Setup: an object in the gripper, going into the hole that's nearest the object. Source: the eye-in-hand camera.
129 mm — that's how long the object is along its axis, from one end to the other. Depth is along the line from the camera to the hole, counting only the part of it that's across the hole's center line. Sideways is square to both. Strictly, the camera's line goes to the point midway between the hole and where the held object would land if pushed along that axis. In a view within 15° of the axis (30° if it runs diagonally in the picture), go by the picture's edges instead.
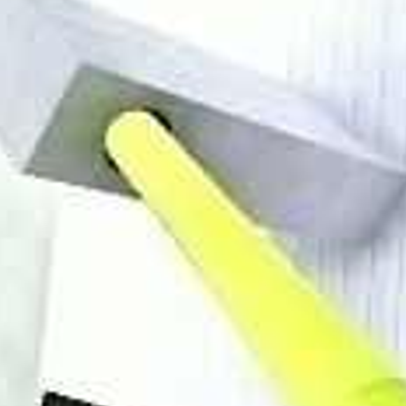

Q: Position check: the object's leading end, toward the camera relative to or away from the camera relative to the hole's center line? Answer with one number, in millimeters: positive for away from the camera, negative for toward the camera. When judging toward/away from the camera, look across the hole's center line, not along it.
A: -6
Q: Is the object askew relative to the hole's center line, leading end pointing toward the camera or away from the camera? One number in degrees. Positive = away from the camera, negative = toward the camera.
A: 8
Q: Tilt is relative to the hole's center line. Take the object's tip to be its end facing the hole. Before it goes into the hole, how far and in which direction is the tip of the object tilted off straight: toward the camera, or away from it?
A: 8° away from the camera
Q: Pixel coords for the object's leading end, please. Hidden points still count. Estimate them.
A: (129, 133)
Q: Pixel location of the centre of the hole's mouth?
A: (138, 142)
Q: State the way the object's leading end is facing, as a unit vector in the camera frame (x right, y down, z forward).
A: [-0.37, -0.48, 0.79]
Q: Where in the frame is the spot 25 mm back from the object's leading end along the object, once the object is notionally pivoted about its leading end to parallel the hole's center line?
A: (195, 211)
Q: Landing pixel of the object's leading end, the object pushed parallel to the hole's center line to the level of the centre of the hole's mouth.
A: (124, 126)
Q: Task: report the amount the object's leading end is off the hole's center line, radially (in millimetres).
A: 6
